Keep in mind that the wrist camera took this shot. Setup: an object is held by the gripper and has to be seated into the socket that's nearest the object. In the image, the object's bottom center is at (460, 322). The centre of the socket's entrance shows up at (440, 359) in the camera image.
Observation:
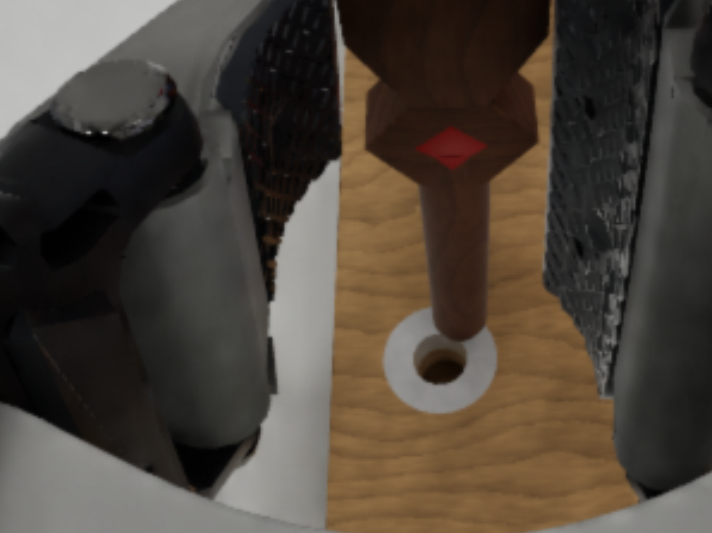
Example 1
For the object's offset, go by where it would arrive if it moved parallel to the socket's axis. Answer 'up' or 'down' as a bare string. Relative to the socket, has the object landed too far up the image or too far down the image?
up
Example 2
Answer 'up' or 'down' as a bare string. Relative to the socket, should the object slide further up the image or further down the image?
down
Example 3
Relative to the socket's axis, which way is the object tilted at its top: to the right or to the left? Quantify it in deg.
1° right
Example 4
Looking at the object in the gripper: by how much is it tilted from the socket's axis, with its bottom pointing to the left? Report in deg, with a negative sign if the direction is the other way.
+1
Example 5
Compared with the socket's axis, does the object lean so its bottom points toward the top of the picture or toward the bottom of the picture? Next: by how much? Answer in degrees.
6° down
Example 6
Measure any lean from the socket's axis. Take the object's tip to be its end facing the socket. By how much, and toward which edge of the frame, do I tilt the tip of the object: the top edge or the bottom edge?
6° toward the top edge
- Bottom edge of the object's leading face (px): (461, 343)
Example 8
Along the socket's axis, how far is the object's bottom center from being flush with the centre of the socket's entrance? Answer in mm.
Unclear when looking along the axis: probably 0 to 20 mm. A side view would help.
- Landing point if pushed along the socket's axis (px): (461, 331)
